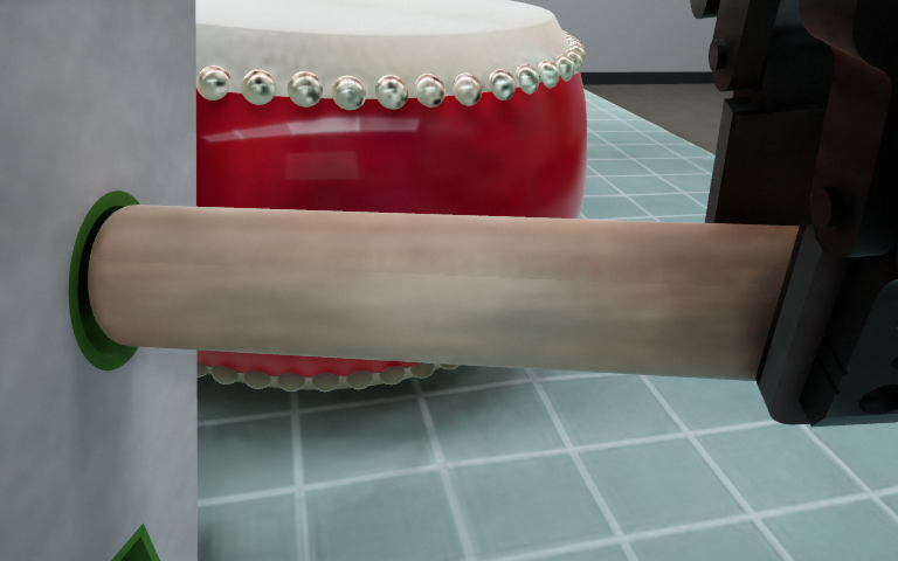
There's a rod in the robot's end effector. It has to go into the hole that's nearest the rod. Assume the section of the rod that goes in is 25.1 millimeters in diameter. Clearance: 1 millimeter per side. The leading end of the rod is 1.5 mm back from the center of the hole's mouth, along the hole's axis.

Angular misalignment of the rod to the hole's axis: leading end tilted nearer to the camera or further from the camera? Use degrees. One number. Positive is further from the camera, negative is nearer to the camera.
+0.6
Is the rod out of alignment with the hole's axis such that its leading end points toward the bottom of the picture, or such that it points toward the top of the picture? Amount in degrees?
0.7 degrees down
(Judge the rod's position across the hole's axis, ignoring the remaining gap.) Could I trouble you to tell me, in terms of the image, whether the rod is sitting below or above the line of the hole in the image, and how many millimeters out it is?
Above, 1 mm
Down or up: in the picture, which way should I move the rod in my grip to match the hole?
down
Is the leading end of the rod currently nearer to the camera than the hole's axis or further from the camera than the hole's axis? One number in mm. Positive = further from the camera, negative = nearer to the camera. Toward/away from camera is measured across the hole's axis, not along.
-4
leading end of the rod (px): (117, 274)
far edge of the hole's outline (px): (151, 282)
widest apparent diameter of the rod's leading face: 134 px
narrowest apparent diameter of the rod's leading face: 67 px
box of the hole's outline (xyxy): [77, 205, 151, 355]
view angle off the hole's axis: 64.5 degrees
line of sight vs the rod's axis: 63.8 degrees
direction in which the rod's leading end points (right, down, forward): [-1.00, -0.04, -0.01]
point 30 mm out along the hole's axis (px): (284, 290)
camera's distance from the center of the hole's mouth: 13.3 cm
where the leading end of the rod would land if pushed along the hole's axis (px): (109, 274)
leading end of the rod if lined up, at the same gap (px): (127, 281)
